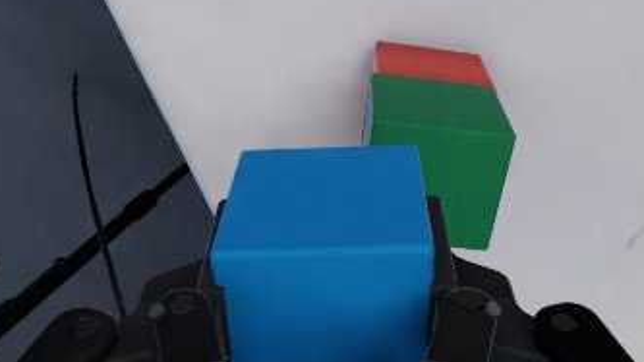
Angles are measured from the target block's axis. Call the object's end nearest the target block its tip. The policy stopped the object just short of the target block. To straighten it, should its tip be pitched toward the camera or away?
Its tip should be pitched away from the camera.
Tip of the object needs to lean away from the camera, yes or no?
Yes
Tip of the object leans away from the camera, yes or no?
No
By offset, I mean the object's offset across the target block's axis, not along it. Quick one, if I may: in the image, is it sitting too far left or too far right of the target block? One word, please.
left
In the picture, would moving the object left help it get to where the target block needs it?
No
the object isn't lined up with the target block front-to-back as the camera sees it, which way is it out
forward, toward the camera
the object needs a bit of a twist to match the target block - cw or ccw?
cw
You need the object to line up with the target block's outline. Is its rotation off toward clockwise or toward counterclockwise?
It's off toward counterclockwise.
